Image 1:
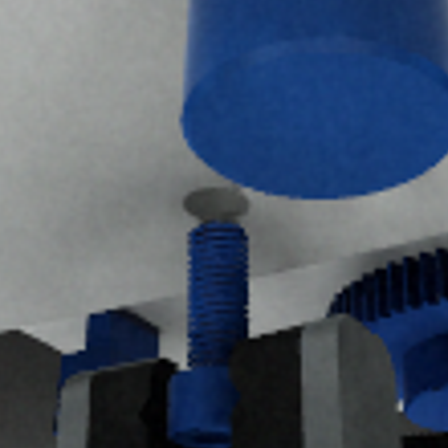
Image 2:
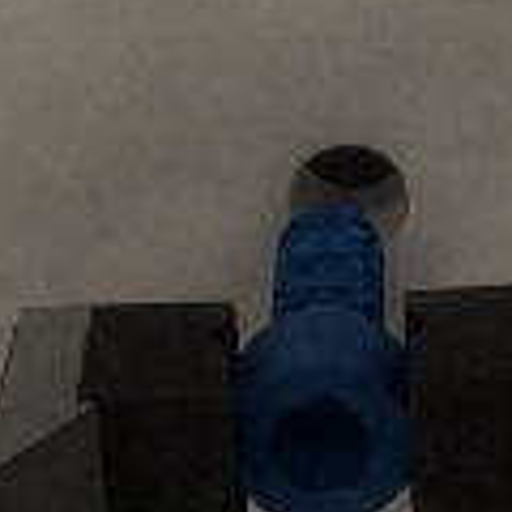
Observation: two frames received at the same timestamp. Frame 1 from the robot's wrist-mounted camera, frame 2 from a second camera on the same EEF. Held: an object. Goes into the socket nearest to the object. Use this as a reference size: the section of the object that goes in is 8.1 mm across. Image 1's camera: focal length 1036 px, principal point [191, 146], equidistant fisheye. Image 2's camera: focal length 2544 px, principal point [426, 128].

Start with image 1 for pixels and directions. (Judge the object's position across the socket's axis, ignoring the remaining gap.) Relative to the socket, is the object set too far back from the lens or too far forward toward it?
Too far back from the lens, 3.4 mm.
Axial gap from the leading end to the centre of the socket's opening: 2.6 mm
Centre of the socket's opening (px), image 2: [348, 201]
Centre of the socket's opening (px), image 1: [216, 205]
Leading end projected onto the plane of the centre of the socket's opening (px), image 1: [219, 217]
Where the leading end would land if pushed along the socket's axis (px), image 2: [331, 239]
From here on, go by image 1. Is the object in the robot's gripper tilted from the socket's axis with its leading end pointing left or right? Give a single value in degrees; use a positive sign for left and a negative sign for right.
2
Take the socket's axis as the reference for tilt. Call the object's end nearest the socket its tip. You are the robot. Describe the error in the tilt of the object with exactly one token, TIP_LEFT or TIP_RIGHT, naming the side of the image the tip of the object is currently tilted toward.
TIP_LEFT
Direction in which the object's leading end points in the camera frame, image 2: [-0.01, -0.41, 0.91]
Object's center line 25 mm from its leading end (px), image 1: [219, 414]
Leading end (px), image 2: [331, 252]
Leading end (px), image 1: [218, 234]
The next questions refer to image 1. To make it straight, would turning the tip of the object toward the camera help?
No
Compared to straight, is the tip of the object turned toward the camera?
Yes
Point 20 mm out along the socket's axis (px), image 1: [211, 345]
